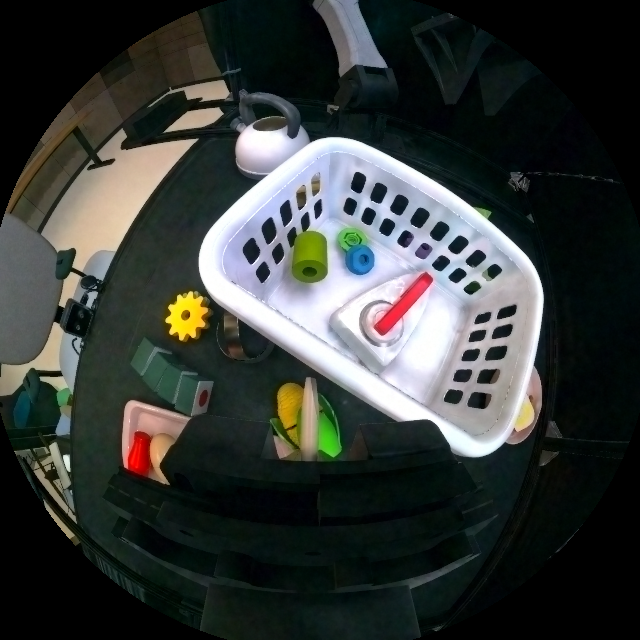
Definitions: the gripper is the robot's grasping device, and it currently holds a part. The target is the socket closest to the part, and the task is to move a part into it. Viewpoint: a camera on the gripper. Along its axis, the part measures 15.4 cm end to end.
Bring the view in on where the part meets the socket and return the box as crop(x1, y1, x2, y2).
crop(190, 250, 420, 480)
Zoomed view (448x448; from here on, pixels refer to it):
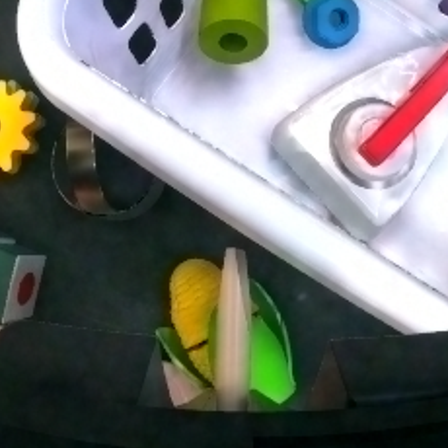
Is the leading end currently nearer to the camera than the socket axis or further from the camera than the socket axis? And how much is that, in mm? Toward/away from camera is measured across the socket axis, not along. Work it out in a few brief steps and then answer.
Leading end at [236, 249], socket at [233, 42]
Gap along the axis ≈ 96.0 mm
Pushed straight in, it lands at [240, 39]
Its miss has a component of 3.5 px nearer to the camera
Scale that way ≈ 1.42 px/mm
Offset = 3.5 / 1.42 = 2.5 mm
So: 2.5 mm nearer
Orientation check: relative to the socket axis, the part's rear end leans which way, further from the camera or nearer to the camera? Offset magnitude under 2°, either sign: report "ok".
further
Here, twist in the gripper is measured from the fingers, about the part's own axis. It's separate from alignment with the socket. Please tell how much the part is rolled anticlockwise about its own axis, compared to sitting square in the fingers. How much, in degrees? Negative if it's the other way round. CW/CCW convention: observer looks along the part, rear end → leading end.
18
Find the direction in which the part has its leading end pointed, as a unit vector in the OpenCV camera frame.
[0.02, -0.95, 0.31]
